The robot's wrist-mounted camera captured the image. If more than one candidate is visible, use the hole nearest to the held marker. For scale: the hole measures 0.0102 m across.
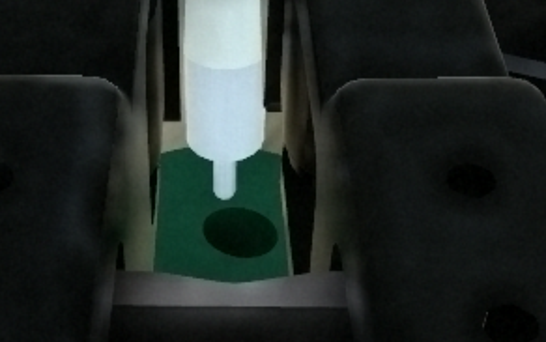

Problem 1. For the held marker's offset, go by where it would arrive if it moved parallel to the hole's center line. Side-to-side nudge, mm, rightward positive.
2.9 mm

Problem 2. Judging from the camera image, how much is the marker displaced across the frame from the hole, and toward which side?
2.9 mm toward the left

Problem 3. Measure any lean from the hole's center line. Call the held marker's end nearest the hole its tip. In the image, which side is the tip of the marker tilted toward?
Right

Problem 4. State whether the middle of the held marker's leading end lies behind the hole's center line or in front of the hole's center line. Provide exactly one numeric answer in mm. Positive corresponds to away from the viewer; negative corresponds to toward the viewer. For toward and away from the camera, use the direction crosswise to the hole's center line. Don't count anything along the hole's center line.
-2.0

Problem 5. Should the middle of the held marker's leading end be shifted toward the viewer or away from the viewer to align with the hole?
Away

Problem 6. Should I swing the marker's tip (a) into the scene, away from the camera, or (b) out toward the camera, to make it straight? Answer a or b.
b

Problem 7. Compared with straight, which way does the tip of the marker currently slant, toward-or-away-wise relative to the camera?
Away from the camera

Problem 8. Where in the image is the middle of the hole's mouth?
(240, 232)

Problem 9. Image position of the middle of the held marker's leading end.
(224, 196)

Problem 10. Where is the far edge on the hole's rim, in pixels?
(244, 208)

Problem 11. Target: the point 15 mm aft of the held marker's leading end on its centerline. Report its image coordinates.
(225, 107)

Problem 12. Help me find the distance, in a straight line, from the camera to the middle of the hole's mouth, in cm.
16.3 cm

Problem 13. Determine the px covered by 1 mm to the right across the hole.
7.4

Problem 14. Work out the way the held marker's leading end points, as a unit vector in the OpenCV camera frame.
[-0.01, 0.76, 0.65]

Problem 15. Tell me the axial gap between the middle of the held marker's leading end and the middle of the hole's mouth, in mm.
7.1

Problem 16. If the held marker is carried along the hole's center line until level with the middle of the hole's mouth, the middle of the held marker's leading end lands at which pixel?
(217, 237)
